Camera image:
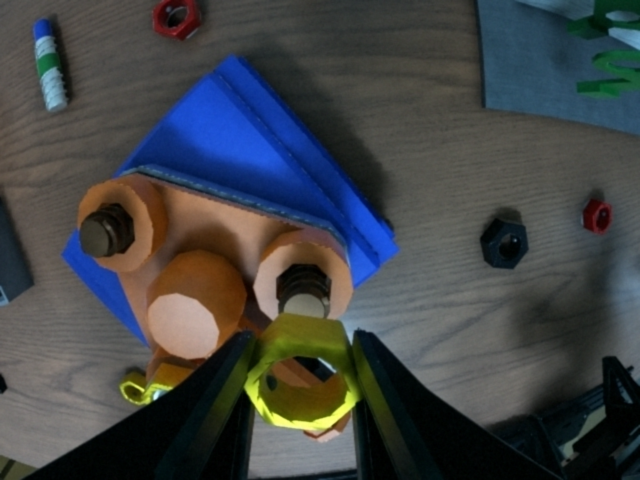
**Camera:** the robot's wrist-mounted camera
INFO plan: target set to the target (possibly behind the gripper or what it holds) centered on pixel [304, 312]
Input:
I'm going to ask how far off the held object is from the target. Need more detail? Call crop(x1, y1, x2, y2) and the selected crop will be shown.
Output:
crop(190, 240, 380, 430)
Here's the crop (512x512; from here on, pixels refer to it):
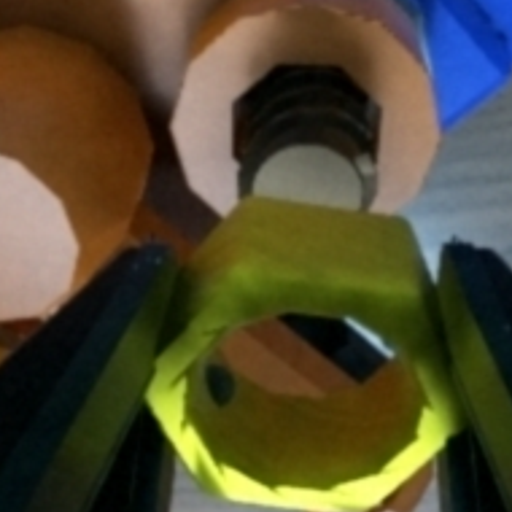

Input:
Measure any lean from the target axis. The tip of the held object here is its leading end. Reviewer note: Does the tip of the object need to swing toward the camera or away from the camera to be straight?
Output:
The tip needs to swing 5° toward the camera.

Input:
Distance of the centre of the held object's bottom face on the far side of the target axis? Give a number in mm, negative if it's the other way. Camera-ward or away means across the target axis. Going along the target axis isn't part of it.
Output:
0

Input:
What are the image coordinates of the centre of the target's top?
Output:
[307, 194]

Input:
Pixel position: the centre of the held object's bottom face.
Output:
[306, 318]

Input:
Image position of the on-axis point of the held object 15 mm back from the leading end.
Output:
[304, 401]

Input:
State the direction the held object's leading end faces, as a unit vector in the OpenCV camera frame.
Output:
[-0.03, -0.23, 0.97]

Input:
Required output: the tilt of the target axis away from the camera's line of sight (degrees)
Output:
30°

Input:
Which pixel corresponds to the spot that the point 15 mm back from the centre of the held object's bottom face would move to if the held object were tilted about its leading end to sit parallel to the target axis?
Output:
[307, 410]

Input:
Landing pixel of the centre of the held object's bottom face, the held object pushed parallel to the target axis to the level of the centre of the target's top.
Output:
[306, 195]
